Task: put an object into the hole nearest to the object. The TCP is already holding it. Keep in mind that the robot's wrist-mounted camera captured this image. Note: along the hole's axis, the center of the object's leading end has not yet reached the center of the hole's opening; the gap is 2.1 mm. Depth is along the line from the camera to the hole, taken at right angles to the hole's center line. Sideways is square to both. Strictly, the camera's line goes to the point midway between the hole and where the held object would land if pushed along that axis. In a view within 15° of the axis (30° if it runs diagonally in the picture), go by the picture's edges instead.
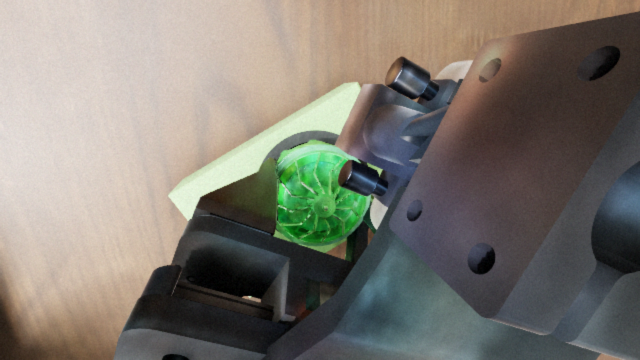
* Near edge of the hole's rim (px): [294, 146]
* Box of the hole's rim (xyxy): [266, 141, 361, 232]
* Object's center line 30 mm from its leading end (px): [323, 203]

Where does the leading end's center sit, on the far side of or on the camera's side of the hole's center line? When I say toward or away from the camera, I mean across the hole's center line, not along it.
Camera's side

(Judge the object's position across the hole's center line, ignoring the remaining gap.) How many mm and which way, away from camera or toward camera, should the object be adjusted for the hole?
3.0 mm away from the camera.
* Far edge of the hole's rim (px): [333, 227]
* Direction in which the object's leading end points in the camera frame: [-0.17, -0.27, 0.95]

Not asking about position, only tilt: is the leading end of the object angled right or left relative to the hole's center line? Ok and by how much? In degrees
Left, 1 degree
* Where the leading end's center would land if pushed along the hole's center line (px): [312, 184]
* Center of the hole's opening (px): [314, 188]
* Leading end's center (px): [313, 185]
